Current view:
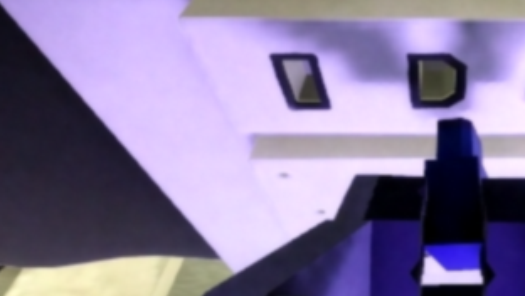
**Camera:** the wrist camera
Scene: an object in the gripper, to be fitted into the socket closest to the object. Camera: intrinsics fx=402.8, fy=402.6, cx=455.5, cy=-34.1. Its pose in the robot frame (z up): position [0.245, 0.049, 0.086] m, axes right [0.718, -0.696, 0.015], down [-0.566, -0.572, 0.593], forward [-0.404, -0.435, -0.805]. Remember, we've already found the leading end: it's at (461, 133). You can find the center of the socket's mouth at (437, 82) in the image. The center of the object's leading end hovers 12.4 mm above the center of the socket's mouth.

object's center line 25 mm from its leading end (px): (461, 248)
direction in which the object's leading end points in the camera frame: [0.01, -0.67, 0.74]
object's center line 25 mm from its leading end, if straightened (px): (464, 244)
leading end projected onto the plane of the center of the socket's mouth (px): (460, 93)
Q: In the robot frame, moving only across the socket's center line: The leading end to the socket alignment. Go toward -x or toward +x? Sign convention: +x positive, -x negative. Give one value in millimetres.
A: -1.3
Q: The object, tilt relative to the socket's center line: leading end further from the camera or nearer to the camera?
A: nearer
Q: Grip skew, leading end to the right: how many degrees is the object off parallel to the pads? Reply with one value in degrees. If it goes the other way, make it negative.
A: 0
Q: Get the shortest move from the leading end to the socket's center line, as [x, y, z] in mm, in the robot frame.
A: [-1.3, 7.8, 0.0]
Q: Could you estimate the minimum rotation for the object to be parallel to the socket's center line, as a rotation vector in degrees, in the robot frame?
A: [-3, 5, 0]
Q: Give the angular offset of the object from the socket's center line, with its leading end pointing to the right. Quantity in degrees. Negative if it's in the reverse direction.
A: 1
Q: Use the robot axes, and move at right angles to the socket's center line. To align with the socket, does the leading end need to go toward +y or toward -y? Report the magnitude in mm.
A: +y, 7.8 mm
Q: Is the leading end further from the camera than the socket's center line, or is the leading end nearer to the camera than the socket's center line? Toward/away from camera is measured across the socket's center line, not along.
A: further
